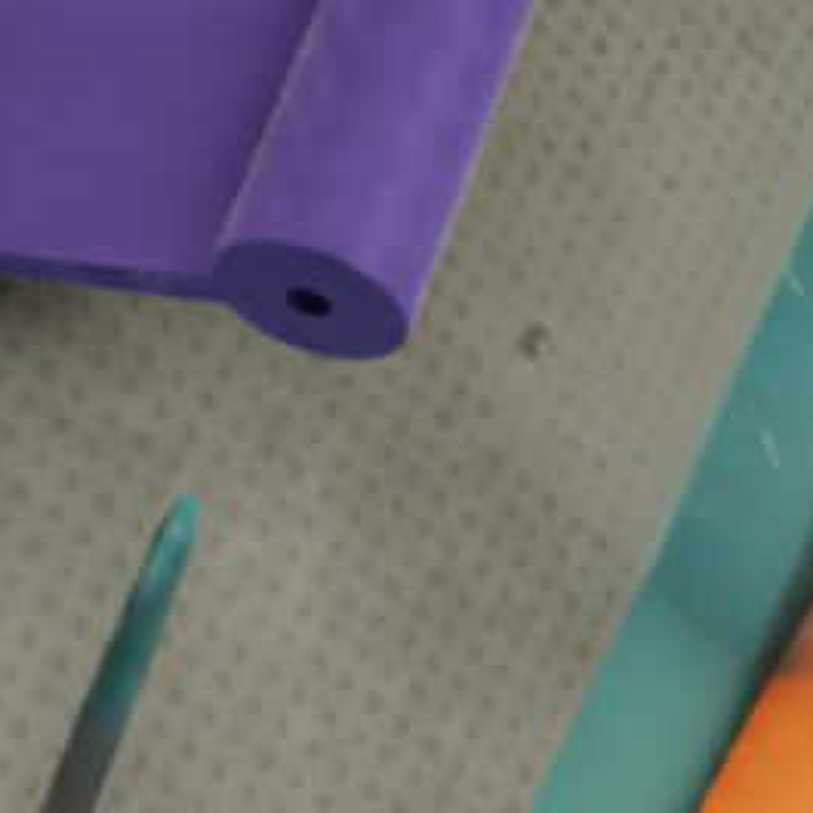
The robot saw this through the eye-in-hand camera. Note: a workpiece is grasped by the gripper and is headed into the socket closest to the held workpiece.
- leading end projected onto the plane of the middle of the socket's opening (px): (315, 190)
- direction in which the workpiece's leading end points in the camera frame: [0.34, -0.86, 0.38]
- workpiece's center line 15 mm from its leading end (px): (123, 664)
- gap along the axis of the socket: 30 mm
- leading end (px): (188, 501)

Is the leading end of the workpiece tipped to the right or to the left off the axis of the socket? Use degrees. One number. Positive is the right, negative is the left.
0

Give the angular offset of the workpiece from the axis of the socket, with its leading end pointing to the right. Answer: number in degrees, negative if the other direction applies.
0
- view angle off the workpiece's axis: 63°

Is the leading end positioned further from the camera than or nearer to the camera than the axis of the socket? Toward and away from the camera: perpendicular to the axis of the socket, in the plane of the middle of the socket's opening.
nearer

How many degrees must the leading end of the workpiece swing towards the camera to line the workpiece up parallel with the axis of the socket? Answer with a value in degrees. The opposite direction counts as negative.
6

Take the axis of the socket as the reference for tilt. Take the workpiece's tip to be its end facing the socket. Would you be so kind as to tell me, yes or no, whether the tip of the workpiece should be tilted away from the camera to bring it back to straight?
No
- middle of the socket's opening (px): (308, 302)
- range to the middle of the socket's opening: 18.3 cm
